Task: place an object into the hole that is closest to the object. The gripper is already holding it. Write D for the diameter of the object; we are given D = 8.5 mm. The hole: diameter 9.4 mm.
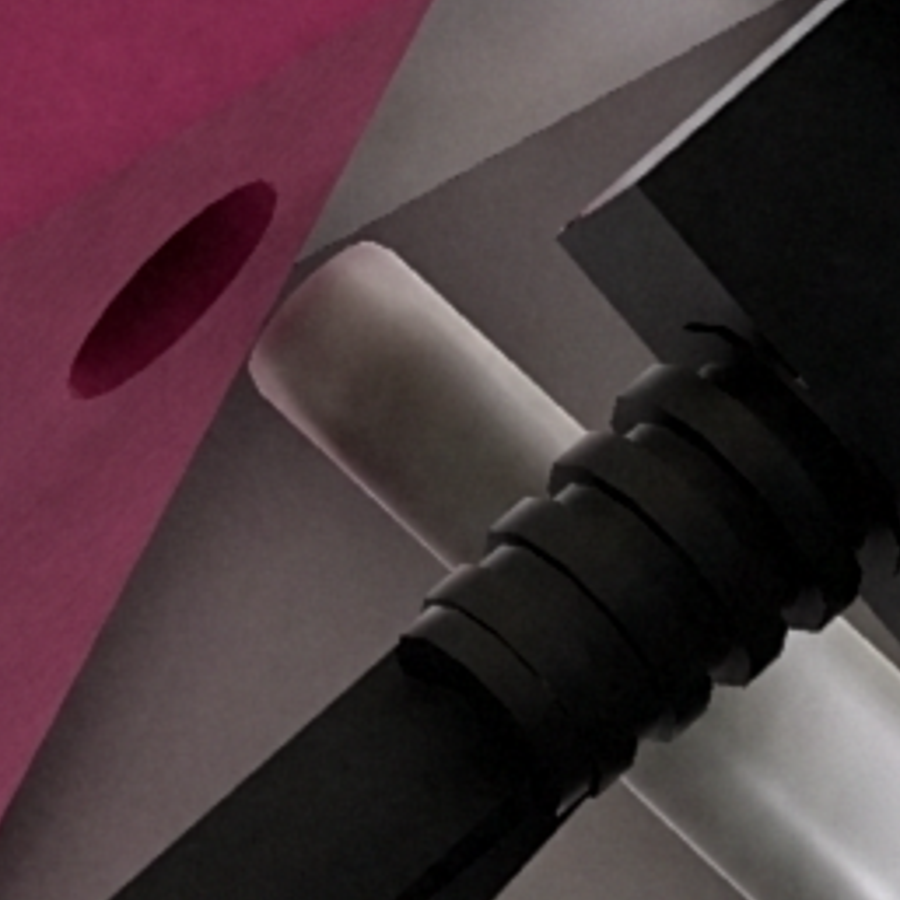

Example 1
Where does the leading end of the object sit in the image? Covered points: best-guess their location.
[308, 305]

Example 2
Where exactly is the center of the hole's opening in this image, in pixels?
[172, 290]

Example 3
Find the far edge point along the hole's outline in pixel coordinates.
[201, 317]

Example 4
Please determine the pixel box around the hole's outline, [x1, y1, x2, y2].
[67, 180, 277, 399]

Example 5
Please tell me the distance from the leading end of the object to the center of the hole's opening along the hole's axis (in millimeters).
2.5 mm

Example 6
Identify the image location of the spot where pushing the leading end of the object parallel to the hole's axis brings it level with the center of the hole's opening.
[254, 254]

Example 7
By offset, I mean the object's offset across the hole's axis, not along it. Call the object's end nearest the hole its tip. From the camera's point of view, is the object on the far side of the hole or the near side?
The far side

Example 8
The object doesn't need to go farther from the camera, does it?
No, it doesn't.

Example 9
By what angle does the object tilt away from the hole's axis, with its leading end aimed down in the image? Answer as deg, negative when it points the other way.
0

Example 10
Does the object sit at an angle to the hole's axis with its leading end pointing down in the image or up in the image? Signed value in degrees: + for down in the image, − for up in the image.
0
